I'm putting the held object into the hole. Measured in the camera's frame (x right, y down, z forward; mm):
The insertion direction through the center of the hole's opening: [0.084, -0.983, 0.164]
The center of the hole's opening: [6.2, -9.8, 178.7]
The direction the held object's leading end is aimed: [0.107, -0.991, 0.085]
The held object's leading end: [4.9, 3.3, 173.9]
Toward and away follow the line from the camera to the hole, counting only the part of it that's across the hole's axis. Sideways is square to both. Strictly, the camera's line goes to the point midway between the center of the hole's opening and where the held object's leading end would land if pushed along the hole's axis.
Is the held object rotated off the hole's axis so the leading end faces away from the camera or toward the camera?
toward
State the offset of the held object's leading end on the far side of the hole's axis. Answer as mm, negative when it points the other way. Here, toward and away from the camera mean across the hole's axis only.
-2.7
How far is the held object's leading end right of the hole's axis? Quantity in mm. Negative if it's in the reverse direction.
-0.1
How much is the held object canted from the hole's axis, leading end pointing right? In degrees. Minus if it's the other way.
1
